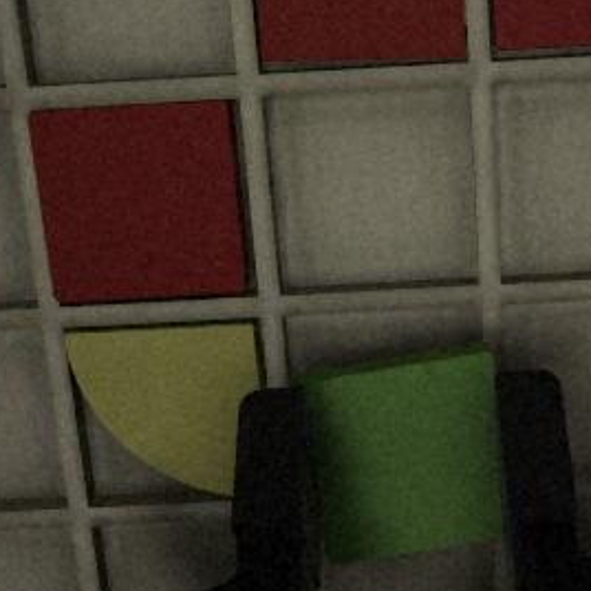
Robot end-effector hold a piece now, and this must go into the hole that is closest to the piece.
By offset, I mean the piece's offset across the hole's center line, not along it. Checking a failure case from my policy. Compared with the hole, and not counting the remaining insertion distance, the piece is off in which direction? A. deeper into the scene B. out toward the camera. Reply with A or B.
A
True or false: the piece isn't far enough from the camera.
False
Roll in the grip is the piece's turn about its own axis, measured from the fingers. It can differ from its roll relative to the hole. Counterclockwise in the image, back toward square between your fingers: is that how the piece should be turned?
No
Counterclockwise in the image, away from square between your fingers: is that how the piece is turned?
Yes
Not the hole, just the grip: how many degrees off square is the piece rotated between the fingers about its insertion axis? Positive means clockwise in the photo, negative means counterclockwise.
-6°
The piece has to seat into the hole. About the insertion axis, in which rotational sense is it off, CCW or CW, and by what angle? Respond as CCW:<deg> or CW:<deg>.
CCW:7
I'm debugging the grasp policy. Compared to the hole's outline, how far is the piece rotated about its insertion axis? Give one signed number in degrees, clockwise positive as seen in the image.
-7°
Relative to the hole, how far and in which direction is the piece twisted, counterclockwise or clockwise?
It's twisted 7° counterclockwise.
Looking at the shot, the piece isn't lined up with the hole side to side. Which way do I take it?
Left
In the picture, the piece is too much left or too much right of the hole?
Too much right
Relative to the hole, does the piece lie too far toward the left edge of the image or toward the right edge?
It lies too far toward the right edge.
